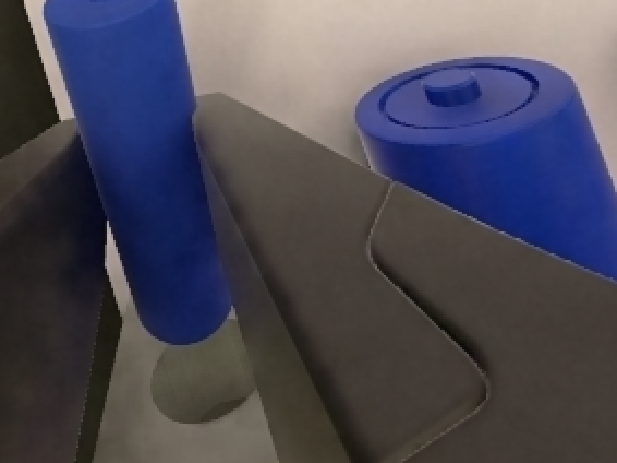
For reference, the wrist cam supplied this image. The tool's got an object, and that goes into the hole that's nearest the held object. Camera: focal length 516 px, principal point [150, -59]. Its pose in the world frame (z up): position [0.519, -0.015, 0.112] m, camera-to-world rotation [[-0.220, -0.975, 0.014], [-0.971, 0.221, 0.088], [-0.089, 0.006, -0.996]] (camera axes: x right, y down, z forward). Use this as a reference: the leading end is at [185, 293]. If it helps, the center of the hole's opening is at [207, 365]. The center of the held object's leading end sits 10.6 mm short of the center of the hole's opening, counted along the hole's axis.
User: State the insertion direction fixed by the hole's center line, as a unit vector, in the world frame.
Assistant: [-0.99, -0.10, 0.00]
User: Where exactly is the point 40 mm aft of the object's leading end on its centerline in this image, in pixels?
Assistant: [124, 64]
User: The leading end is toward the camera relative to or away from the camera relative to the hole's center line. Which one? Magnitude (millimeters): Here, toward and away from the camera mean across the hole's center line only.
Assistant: 0 mm
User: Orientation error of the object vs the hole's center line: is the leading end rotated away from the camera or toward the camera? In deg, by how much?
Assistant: away, 23 deg
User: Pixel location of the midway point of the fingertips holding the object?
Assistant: [158, 127]
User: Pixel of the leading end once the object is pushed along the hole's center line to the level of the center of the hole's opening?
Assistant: [208, 364]
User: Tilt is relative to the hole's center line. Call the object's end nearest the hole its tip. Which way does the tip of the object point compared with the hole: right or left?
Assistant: Left
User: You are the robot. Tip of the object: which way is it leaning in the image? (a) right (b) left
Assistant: b
